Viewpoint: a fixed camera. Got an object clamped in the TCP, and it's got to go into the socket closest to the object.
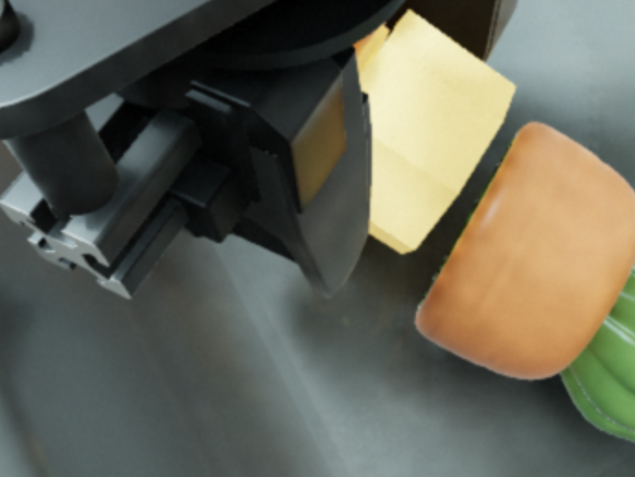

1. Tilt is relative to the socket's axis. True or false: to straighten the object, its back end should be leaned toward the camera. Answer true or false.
false

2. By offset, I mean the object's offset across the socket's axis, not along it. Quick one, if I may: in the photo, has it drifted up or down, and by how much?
Up, 5.6 mm

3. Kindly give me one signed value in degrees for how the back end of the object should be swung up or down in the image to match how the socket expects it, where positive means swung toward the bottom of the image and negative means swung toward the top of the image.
+4°

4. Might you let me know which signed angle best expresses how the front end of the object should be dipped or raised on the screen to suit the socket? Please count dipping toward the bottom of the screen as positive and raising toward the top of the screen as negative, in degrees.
-4°
